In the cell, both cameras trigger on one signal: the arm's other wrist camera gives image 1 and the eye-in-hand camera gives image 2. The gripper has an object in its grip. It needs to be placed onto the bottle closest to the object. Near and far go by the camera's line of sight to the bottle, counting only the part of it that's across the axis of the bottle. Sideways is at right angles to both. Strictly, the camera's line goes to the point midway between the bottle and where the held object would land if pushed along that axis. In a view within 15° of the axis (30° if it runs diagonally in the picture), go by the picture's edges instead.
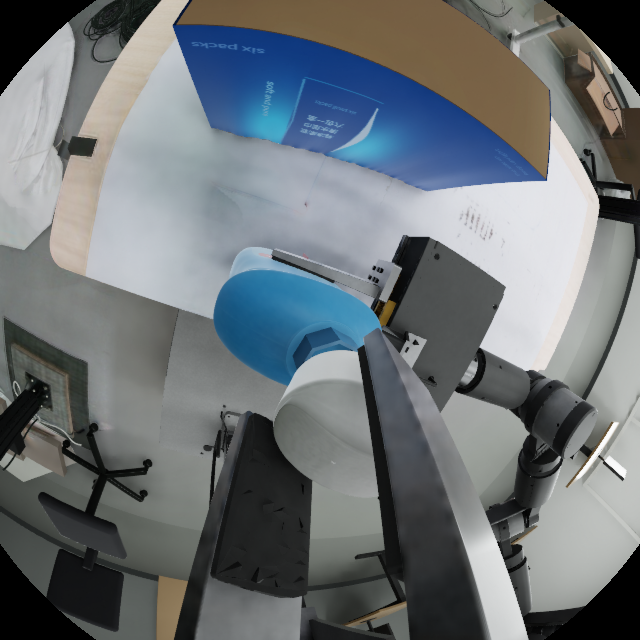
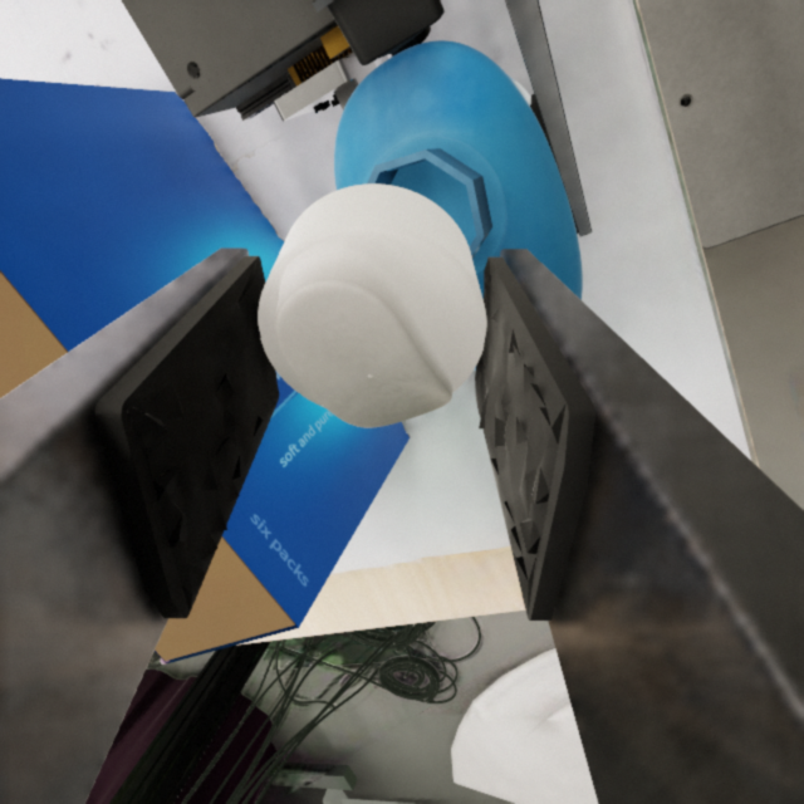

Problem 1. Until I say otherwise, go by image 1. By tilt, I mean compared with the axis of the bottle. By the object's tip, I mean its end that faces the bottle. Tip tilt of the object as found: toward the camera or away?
As found, the tip is tilted 10° away from the camera.
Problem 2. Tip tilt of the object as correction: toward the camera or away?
As correction, the tip should be tilted 10° toward the camera.
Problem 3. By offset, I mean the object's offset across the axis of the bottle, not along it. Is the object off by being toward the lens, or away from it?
Toward the lens, 5.8 mm.
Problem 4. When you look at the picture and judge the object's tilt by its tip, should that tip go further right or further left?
The tip should go further left.
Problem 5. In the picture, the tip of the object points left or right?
right
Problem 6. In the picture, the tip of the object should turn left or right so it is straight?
left
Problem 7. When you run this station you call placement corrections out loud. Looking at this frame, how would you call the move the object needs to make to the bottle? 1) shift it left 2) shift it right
2
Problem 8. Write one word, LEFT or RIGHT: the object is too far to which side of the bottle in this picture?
LEFT
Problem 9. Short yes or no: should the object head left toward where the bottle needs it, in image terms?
No
